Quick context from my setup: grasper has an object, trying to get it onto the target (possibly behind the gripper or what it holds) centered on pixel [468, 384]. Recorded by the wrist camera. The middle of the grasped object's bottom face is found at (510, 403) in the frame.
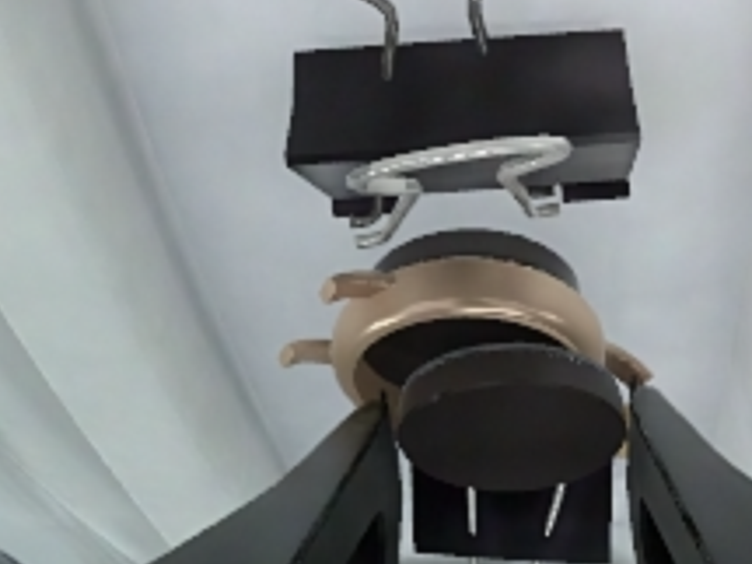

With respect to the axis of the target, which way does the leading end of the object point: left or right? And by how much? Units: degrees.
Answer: 0 degrees
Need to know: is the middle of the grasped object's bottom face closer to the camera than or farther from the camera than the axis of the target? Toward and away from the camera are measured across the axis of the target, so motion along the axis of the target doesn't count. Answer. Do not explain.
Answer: Farther
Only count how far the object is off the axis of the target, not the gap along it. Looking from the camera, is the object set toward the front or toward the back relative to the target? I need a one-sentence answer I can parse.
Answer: It is set toward the back.
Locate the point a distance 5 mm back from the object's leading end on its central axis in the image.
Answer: (511, 431)
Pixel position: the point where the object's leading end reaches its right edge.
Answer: (620, 400)
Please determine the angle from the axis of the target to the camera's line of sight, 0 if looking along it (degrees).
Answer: 57 degrees
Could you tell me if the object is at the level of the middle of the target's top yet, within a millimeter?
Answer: Yes
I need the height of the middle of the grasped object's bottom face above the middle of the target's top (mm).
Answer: 1 mm
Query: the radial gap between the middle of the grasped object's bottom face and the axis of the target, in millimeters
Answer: 8 mm
